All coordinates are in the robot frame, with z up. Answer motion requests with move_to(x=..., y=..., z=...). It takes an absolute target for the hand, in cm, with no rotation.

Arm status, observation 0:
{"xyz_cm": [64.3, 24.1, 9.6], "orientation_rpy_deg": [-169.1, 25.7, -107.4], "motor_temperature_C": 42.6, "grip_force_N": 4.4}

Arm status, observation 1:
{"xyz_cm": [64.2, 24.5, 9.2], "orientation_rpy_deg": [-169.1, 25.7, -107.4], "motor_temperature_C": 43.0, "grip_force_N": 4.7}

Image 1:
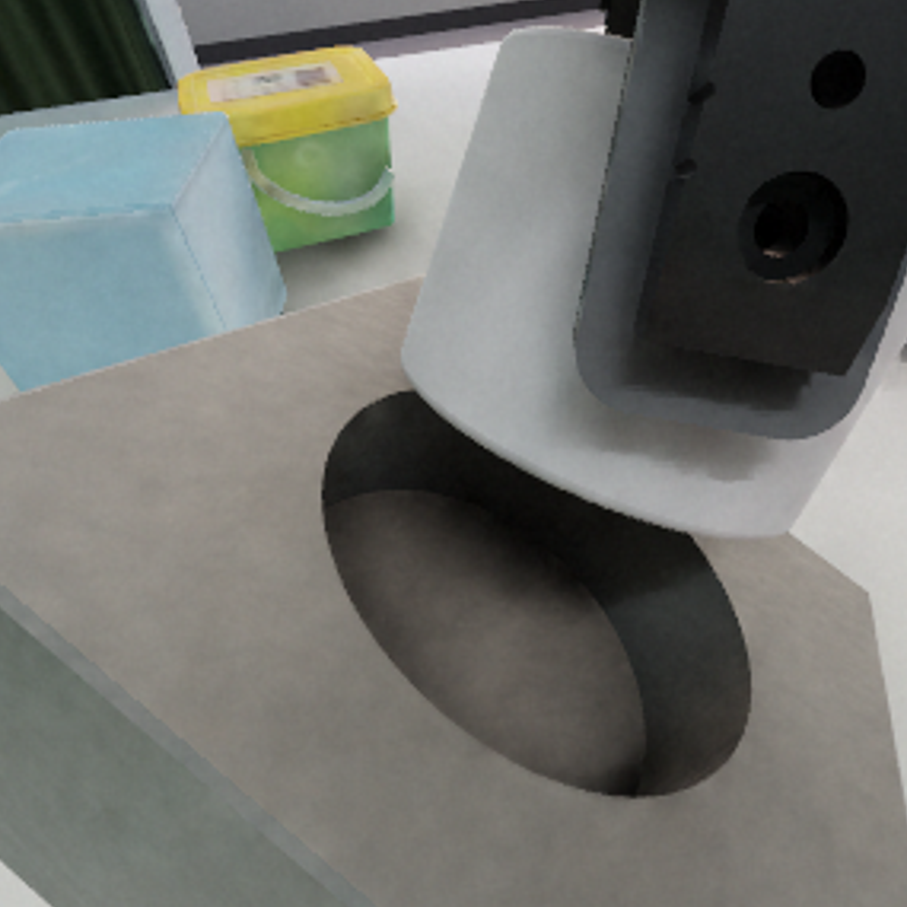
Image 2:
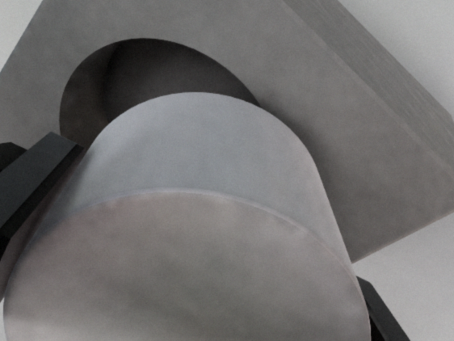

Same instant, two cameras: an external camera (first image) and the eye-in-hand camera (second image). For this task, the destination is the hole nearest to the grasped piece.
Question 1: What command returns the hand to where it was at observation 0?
move_to(x=64.3, y=24.1, z=9.6)
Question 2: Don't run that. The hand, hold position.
move_to(x=64.2, y=24.5, z=9.2)
